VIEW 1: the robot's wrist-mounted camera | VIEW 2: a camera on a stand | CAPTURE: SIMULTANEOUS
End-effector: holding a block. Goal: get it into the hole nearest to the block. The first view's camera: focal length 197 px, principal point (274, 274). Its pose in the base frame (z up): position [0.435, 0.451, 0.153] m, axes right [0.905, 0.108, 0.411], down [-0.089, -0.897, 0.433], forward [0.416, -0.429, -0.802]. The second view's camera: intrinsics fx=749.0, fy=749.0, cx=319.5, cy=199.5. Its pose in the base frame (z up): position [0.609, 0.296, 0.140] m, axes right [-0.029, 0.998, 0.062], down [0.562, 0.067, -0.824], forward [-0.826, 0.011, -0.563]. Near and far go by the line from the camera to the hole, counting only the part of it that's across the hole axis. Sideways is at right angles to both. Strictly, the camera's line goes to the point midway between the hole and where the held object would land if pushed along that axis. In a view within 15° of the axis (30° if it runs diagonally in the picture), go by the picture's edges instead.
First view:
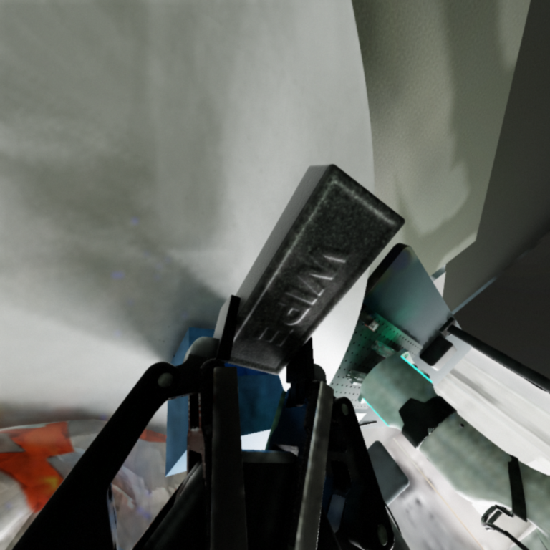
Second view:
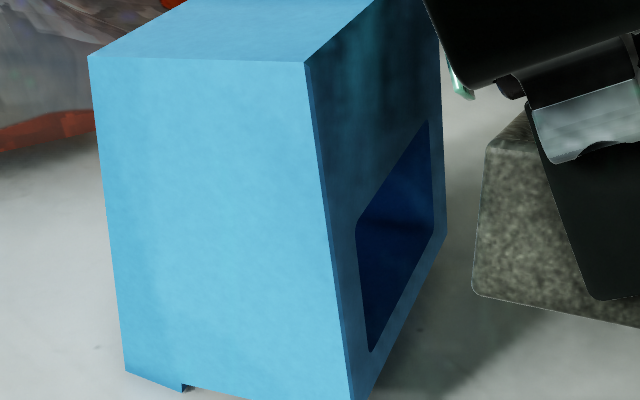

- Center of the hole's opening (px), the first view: (237, 356)
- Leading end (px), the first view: (247, 350)
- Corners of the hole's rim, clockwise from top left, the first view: (205, 337), (259, 340), (269, 374), (208, 376)
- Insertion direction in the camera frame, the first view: [-0.50, 0.76, 0.40]
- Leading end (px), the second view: (502, 187)
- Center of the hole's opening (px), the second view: (400, 228)
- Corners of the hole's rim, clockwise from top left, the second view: (428, 115), (434, 230), (369, 357), (353, 226)
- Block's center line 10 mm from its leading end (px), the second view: (549, 194)
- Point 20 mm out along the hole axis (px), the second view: (487, 238)
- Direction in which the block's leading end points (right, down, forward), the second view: [-0.91, -0.16, 0.39]
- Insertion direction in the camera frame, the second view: [-0.91, -0.10, 0.40]
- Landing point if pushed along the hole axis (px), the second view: (404, 178)
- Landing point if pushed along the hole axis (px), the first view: (234, 368)
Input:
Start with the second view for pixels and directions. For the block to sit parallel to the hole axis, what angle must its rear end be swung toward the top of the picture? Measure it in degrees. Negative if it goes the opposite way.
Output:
3.5
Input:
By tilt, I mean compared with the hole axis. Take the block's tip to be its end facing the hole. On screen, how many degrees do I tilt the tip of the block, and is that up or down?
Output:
3.5°, down
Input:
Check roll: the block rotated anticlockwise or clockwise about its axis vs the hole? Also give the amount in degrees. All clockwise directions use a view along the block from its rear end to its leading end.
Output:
14.1 deg clockwise
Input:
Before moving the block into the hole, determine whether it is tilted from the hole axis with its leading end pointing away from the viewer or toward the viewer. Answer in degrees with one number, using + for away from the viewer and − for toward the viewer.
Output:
-0.6
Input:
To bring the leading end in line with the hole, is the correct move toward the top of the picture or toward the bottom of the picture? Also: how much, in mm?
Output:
12 mm down
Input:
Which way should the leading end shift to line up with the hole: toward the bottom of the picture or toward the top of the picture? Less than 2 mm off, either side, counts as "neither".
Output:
Down
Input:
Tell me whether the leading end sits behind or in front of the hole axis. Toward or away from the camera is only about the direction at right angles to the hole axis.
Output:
In front
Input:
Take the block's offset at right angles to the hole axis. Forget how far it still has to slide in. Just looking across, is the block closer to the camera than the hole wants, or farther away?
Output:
closer
